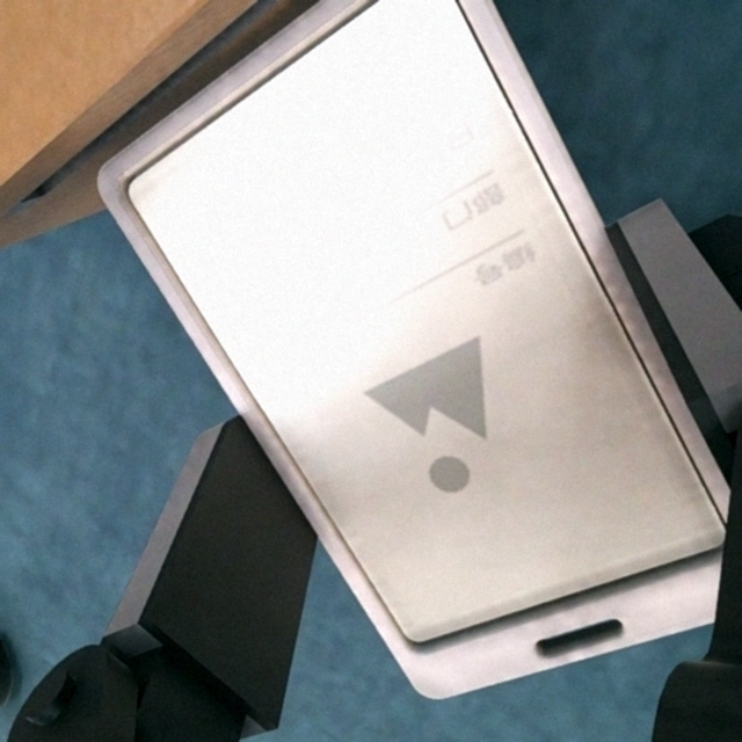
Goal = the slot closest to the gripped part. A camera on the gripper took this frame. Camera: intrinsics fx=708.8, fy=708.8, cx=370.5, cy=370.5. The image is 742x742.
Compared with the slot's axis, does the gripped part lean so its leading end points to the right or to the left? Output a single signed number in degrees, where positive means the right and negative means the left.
+1

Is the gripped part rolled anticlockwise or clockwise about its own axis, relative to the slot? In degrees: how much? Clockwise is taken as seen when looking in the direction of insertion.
8° clockwise

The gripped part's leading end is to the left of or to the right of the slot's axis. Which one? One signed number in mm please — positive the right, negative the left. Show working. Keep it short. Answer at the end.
Leading end at (250, 58), slot at (160, 91)
Gap along the axis ≈ 2.3 mm
Pushed straight in, it lands at (239, 40)
Its miss has a component of 94.5 px to the right
Scale that way ≈ 8.14 px/mm
Offset = 94.5 / 8.14 = 11.6 mm
So: +11.6

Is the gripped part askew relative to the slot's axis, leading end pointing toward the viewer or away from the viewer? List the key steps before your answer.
If it were straight, the gripped part would be seen about 79° from end-on
It's seen about 75° from end-on
Its back end leans 79 - 75 = 4° toward the viewer, so its leading end points away from the viewer
So: away
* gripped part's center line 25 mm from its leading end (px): (352, 236)
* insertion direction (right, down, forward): [-0.51, -0.83, -0.23]
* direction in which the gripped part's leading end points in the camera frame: [-0.50, -0.85, -0.18]
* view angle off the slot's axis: 77°
